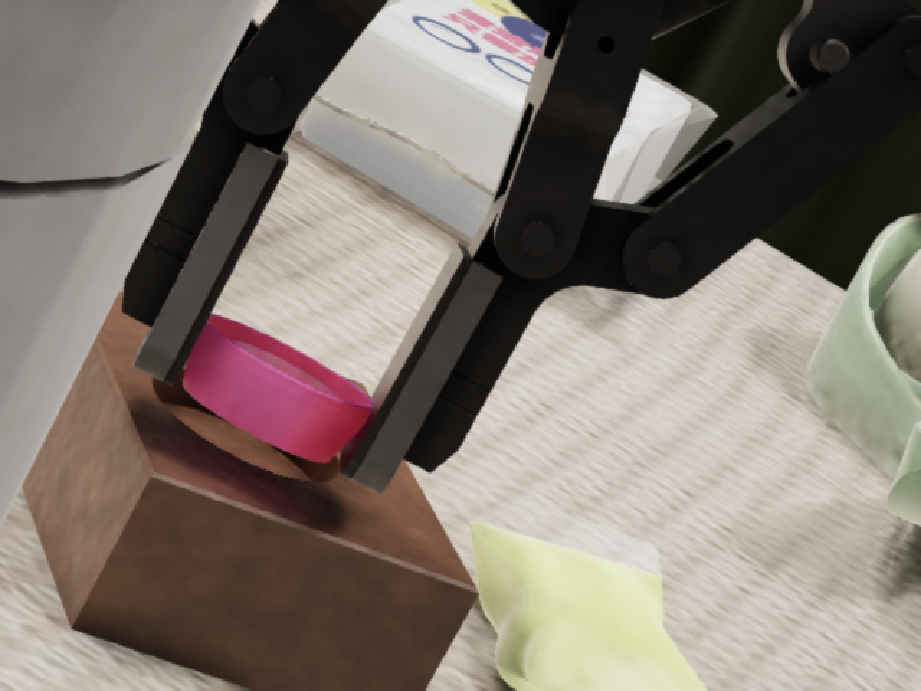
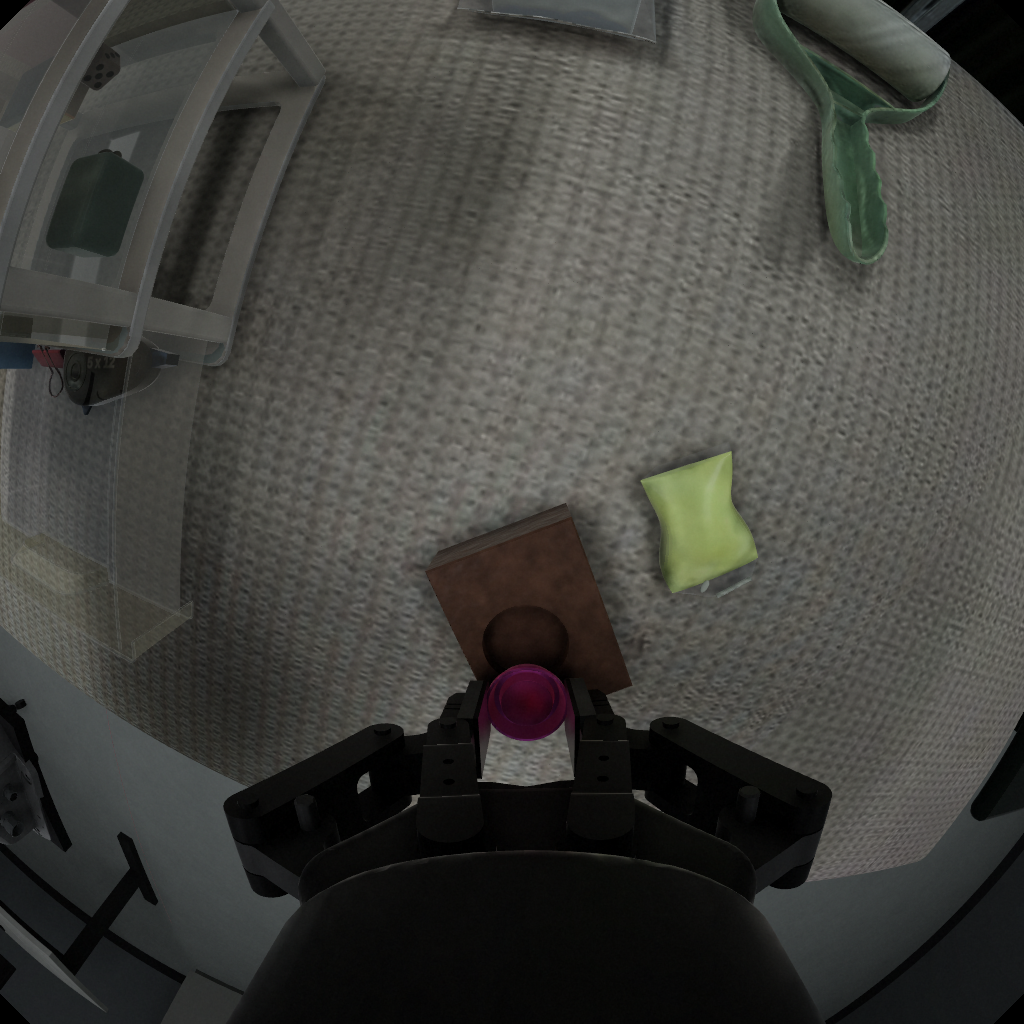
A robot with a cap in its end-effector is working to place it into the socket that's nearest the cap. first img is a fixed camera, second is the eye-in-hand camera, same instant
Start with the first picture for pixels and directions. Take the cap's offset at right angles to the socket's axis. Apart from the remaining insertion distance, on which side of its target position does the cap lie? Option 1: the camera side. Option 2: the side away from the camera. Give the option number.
1
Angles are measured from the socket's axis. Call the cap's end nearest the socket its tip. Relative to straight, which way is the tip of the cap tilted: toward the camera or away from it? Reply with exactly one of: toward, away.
toward
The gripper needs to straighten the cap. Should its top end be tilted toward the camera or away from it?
toward
